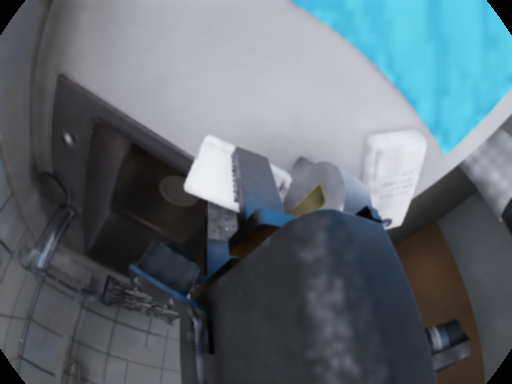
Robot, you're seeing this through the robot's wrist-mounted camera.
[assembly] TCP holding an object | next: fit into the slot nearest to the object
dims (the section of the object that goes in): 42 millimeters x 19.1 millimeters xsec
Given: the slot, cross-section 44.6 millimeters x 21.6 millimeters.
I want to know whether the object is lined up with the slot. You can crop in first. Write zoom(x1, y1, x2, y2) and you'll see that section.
zoom(140, 80, 380, 320)
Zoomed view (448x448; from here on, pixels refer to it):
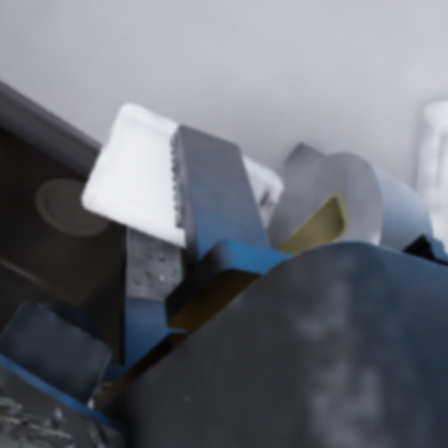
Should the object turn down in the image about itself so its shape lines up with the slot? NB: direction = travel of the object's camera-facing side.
Yes
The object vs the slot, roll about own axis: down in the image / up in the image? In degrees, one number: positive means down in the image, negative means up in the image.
-26
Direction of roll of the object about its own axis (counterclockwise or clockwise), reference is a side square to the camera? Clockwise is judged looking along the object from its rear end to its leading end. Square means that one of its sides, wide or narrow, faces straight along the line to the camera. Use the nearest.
Clockwise
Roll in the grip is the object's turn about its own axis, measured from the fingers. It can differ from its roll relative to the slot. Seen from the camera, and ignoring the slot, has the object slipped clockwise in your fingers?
No
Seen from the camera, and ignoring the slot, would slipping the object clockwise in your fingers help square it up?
Yes
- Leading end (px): (257, 219)
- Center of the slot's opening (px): (307, 241)
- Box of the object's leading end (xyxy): [231, 172, 288, 268]
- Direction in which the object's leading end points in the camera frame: [0.87, 0.38, 0.32]
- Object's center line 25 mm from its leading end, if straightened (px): (204, 197)
